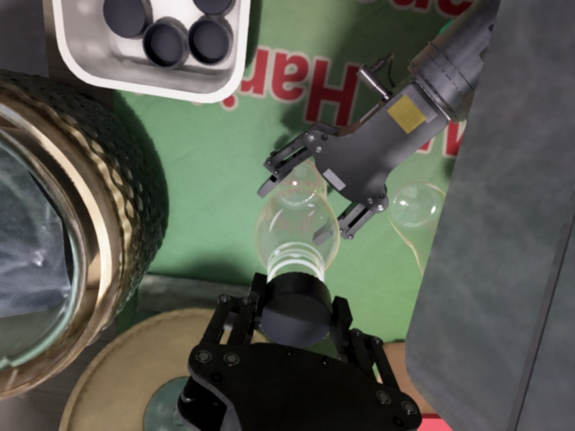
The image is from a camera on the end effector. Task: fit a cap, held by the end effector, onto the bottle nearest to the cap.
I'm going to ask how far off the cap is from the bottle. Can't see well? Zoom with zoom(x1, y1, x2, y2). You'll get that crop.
zoom(230, 230, 350, 350)
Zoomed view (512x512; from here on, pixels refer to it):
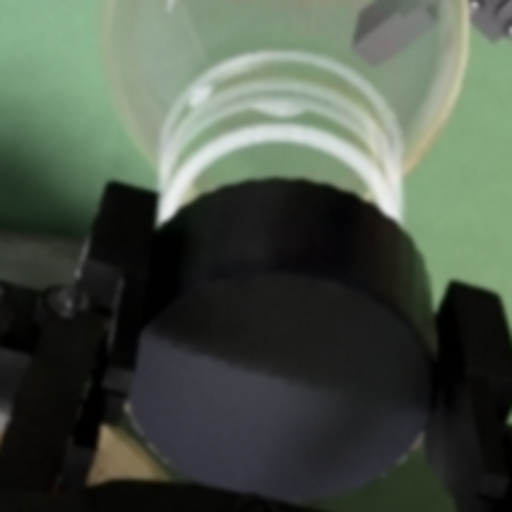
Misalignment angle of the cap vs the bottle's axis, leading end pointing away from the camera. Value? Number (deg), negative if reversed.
-5
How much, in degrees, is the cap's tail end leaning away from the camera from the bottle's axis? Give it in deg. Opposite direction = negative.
+5
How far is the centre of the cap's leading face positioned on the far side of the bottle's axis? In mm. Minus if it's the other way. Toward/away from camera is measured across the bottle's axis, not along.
+6.1
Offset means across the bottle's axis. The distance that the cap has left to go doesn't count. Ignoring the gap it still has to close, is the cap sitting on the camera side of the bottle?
No
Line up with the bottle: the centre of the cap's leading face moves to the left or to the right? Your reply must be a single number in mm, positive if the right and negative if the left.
-0.6
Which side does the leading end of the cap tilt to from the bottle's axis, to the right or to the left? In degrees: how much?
1 deg right
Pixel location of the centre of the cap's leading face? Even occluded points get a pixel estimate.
(282, 297)
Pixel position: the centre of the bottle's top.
(279, 235)
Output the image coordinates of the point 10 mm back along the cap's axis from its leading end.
(280, 349)
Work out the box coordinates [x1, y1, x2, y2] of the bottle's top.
[158, 128, 401, 335]
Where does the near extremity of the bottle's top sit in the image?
(280, 127)
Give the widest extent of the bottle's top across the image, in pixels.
244
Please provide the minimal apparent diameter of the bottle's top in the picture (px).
205
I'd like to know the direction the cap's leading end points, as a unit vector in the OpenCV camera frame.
[0.06, -0.45, 0.89]
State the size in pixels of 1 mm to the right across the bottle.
7.3
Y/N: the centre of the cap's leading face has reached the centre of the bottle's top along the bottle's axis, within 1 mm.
No
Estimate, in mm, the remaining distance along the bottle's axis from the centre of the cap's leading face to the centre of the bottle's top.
5.9 mm
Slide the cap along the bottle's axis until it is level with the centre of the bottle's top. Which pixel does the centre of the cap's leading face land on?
(283, 272)
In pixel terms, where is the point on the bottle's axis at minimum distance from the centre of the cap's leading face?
(279, 259)
